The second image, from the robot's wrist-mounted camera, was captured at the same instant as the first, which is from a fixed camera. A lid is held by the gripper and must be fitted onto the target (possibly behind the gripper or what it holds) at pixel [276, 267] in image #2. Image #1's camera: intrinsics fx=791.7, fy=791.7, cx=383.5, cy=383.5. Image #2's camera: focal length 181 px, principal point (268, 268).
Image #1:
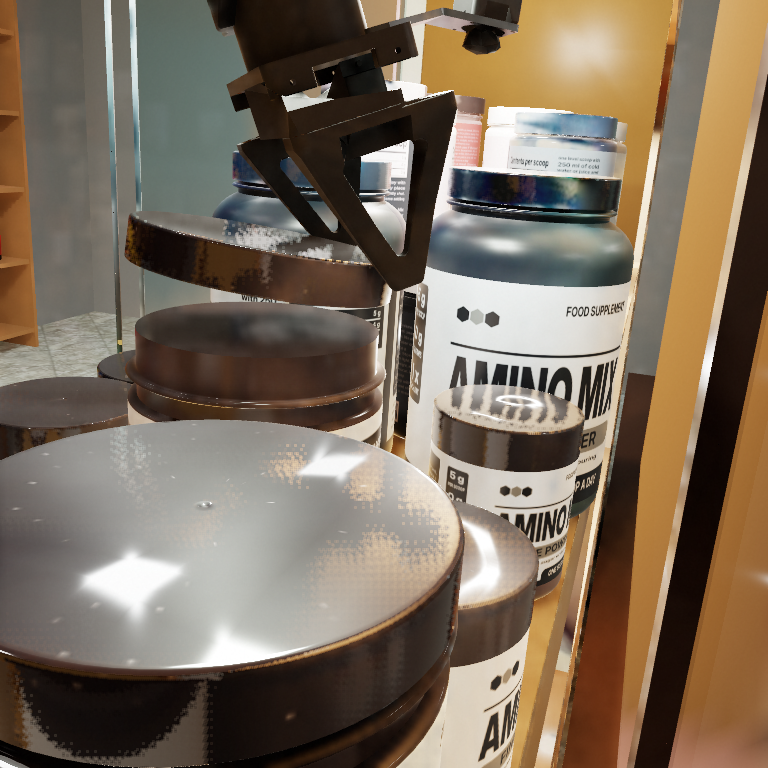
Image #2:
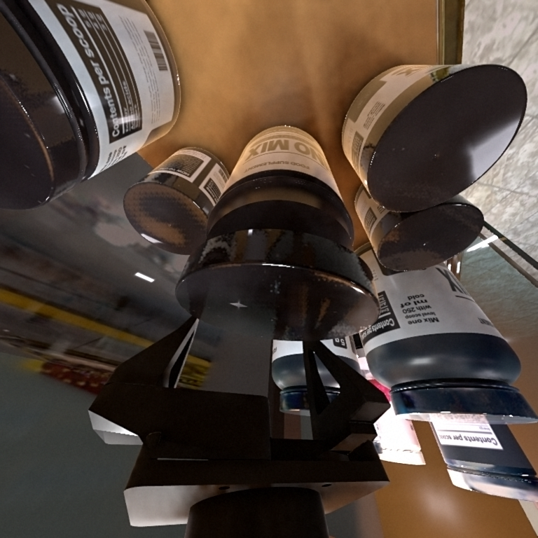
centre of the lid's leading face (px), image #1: (261, 276)
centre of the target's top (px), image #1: (259, 325)
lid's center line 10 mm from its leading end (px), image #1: (264, 255)
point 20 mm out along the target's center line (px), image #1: (260, 284)
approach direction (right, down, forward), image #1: [-0.06, 0.95, 0.29]
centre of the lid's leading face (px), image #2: (275, 292)
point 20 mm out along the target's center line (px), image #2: (275, 288)
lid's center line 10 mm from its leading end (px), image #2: (274, 305)
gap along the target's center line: 24 mm
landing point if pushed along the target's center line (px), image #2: (277, 267)
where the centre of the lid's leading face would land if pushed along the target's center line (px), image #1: (260, 325)

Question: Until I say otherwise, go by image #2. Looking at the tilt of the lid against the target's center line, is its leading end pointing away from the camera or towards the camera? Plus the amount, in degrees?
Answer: 7.7° towards

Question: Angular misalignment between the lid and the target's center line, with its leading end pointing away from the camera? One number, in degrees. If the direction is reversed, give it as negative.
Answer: -7.7

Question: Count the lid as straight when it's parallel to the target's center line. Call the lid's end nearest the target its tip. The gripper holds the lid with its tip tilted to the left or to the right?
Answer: The tip is tilted to the right.

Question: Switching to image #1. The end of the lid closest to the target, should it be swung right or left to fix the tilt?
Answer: It should be swung right.

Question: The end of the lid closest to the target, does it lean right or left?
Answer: It leans left.

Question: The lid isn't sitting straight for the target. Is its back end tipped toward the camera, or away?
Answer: Away

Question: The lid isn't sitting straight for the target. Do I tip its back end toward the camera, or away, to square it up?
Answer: Toward
